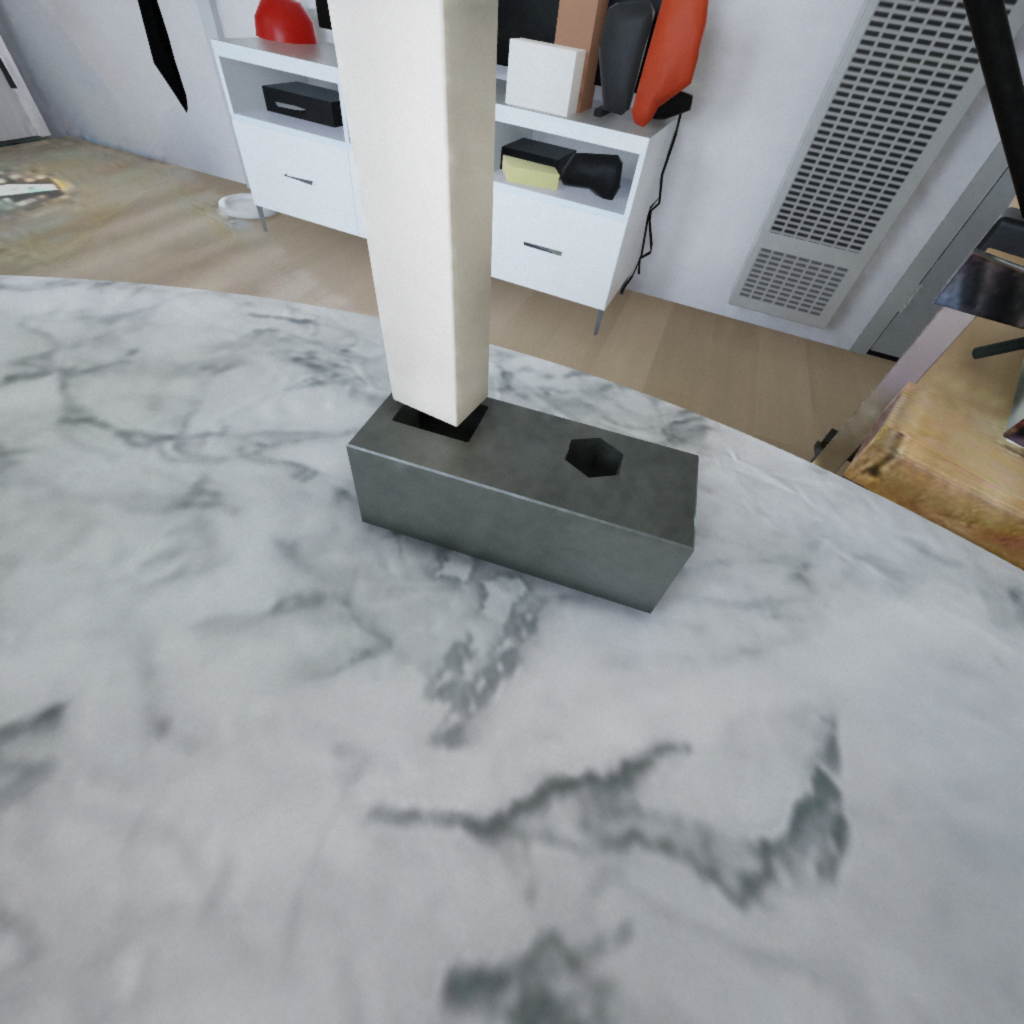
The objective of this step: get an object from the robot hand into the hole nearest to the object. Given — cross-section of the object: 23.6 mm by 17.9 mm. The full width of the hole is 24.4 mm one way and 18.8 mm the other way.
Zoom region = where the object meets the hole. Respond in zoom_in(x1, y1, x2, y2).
zoom_in(180, 0, 740, 560)
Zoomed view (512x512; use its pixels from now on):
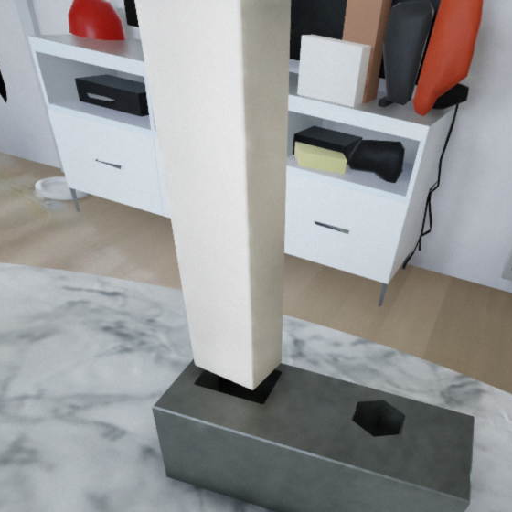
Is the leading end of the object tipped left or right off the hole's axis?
Right
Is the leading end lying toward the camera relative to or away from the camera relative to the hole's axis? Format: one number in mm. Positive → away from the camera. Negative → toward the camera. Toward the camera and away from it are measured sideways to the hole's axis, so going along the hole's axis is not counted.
4.1
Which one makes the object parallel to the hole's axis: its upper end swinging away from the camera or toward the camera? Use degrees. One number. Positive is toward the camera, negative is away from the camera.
-2
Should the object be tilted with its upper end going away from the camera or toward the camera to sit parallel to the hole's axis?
Away
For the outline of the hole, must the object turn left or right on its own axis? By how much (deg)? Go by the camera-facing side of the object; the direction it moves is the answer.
Right, 12°
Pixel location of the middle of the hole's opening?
x=239, y=377
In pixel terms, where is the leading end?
x=238, y=364
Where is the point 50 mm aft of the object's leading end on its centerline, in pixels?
x=227, y=198
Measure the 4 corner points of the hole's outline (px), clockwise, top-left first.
x=217, y=353, x=282, y=371, x=263, y=404, x=192, y=384
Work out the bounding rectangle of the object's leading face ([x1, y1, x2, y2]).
[193, 339, 282, 391]
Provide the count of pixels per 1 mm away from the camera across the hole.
1.9
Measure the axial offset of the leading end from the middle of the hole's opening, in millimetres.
2.5 mm
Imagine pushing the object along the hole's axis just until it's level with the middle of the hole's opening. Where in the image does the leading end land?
x=238, y=370
